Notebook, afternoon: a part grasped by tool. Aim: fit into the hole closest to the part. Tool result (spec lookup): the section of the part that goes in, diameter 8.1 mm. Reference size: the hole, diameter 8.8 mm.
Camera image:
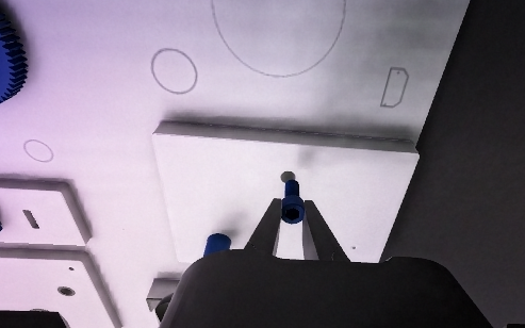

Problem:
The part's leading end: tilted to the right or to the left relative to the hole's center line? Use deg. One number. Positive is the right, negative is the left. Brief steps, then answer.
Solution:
Leading end at [292, 185]
20 mm back along its center line: [292, 204]
If it were straight, that would be at [292, 207]
The difference has a component of 0.1 px to the left
At about 1.95 px/mm, that's 0.1 / 1.95 = 0.1 mm
Its rear end leans asin(0.1 / 20) = 0° that way
Answer: 0
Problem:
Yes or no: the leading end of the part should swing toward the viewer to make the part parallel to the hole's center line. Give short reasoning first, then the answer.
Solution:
If it were straight, the part would be seen about 36° from end-on
It's seen about 30° from end-on
Its rear end leans 36 - 30 = 6° toward the viewer, so its leading end points away from the viewer
Answer: Yes
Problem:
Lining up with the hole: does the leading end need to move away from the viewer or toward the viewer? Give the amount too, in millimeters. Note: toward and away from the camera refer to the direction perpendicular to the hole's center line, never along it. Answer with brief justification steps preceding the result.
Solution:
Leading end at [292, 185], hole at [288, 177]
Gap along the axis ≈ 11.1 mm
Pushed straight in, it lands at [291, 174]
Its miss has a component of 3.4 px toward the viewer
Scale that way ≈ 1.39 px/mm
Offset = 3.4 / 1.39 = 2.4 mm
Answer: Away, 2.4 mm
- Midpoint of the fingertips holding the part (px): [289, 206]
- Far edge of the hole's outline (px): [288, 183]
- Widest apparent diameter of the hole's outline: 15 px
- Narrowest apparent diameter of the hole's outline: 12 px
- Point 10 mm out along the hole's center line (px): [288, 187]
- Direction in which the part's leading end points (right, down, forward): [-0.03, -0.54, 0.84]
